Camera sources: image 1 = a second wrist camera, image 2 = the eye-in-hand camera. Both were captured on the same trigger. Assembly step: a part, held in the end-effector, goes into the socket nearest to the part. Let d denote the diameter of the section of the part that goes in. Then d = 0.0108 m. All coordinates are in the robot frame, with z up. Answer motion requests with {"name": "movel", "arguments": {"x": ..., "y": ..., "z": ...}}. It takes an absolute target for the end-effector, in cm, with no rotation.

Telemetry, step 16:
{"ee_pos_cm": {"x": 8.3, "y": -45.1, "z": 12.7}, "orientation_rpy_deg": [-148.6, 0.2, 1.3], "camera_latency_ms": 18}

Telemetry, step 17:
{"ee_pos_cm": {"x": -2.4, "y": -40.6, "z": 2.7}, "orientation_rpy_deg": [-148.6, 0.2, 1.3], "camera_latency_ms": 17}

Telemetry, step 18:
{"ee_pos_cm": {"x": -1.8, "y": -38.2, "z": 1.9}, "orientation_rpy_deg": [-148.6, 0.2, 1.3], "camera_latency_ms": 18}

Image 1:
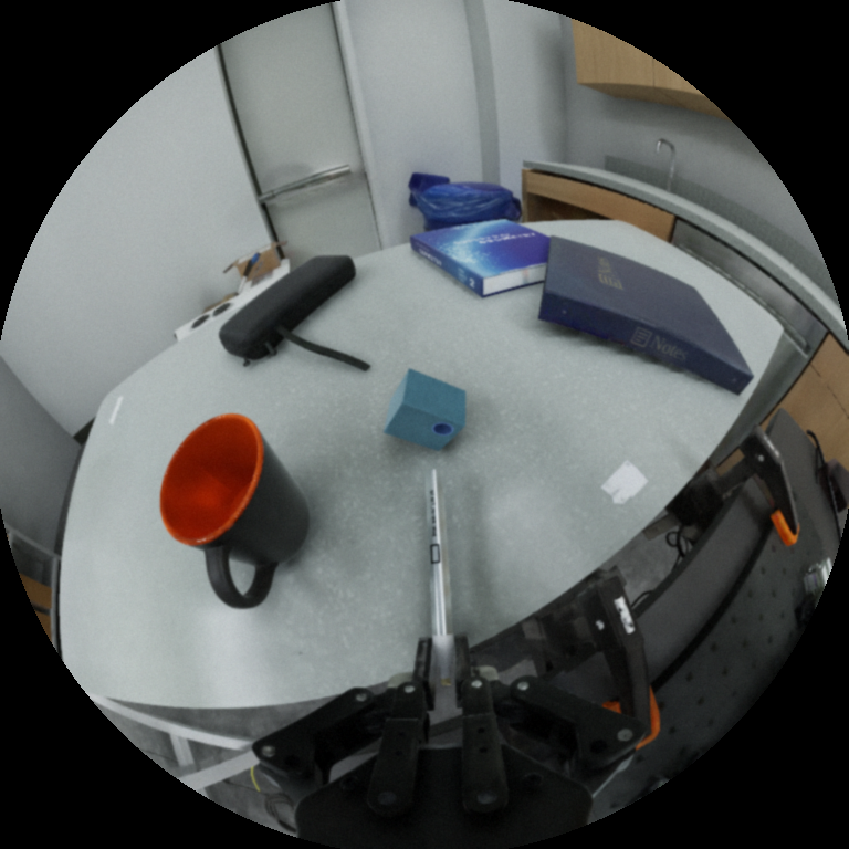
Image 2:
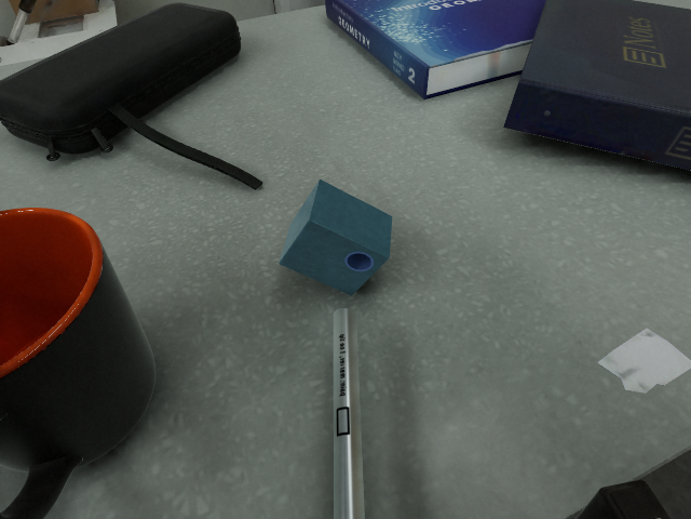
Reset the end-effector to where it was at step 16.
{"name": "movel", "arguments": {"x": 8.3, "y": -45.1, "z": 12.7}}
